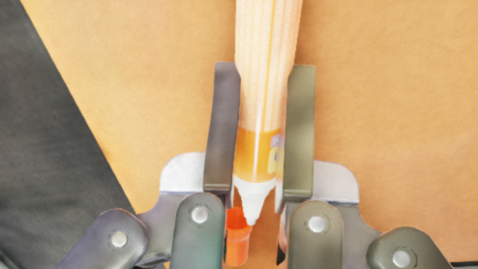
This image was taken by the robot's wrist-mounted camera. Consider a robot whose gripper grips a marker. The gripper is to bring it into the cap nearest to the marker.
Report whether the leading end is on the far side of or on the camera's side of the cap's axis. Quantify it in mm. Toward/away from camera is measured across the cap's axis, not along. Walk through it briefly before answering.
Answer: Leading end at (250, 223), cap at (236, 218)
Gap along the axis ≈ 4.1 mm
Pushed straight in, it lands at (250, 230)
Its miss has a component of 10.6 px towards the camera
Scale that way ≈ 1.74 px/mm
Offset = 10.6 / 1.74 = 6.1 mm
=> camera's side, 6.1 mm

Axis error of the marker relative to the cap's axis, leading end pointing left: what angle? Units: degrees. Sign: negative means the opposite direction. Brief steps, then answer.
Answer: Leading end at (250, 223)
50 mm back along its center line: (259, 113)
If it were straight, that would be at (258, 112)
The difference has a component of 1.7 px right
At about 3.3 px/mm, that's 1.7 / 3.3 = 0.5 mm
Its back end leans asin(0.5 / 50) = 1° that way, so its leading end points left
=> 1
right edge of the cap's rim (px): (251, 219)
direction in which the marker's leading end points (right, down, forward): [0.03, 0.70, 0.71]
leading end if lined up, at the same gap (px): (236, 212)
